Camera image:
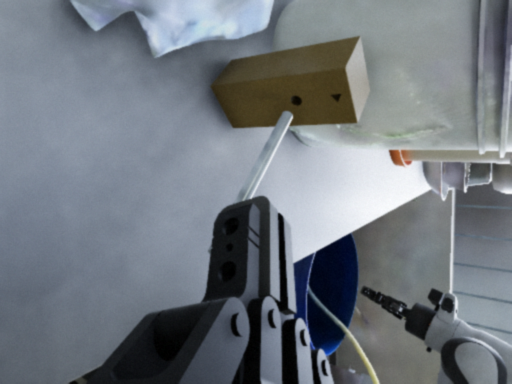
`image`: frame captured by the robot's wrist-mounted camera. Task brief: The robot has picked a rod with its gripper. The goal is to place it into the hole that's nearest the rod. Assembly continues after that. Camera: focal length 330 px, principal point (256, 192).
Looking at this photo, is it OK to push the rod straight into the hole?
Yes. It's lined up and straight, so slide it straight in.

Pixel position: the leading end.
(287, 115)

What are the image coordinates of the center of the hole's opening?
(296, 100)

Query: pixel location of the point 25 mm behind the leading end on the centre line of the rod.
(269, 149)

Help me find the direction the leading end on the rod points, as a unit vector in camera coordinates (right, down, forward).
[0.39, -0.76, 0.52]

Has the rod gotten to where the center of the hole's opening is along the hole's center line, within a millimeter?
No

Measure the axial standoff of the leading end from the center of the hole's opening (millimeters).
11.9

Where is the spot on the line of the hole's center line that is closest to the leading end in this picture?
(288, 115)

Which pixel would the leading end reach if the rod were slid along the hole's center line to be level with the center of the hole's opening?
(295, 101)
